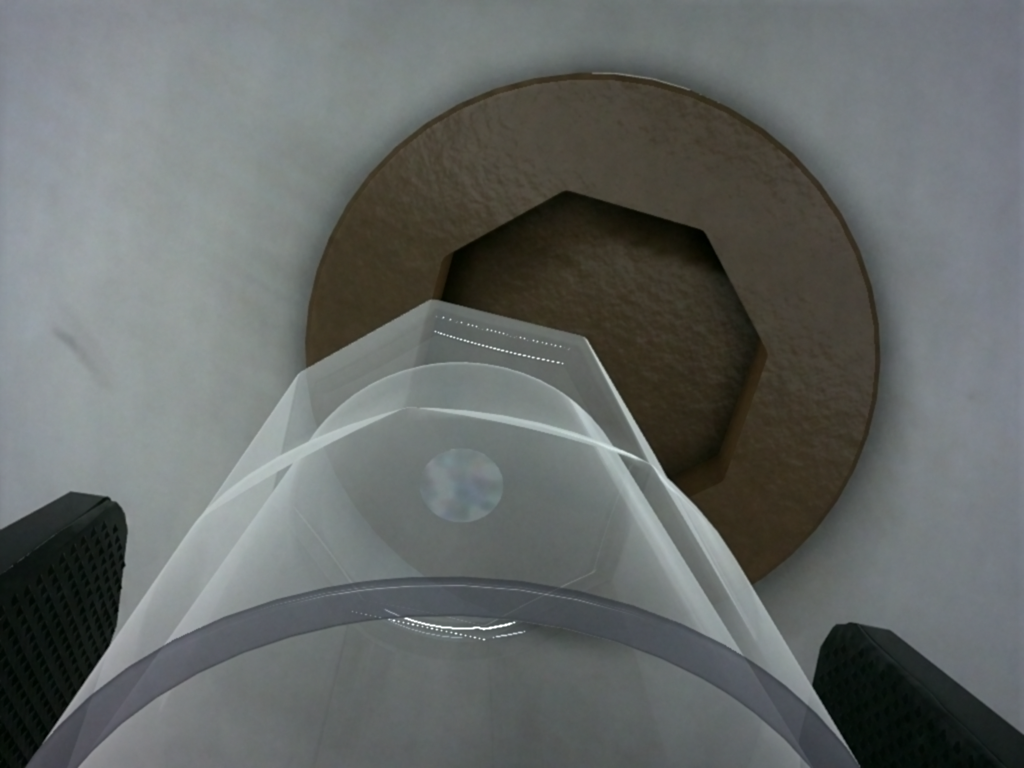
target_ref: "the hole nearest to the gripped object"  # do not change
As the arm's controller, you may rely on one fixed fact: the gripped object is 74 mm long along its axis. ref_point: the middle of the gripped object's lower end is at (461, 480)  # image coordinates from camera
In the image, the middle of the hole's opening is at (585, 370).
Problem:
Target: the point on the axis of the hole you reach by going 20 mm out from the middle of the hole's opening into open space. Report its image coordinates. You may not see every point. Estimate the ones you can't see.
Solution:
(578, 408)
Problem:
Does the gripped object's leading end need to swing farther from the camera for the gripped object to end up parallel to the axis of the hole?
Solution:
yes
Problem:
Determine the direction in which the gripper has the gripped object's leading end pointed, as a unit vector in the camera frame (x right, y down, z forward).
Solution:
[-0.03, -0.39, 0.92]
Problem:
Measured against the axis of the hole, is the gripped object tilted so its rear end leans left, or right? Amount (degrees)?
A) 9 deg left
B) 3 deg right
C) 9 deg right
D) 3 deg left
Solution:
C
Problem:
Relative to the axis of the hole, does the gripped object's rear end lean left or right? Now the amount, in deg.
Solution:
9 deg right
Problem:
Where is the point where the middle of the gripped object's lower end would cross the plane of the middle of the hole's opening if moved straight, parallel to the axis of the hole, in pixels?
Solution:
(488, 418)
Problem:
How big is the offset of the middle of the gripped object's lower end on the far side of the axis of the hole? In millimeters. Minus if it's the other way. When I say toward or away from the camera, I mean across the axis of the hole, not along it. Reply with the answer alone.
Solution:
11.7
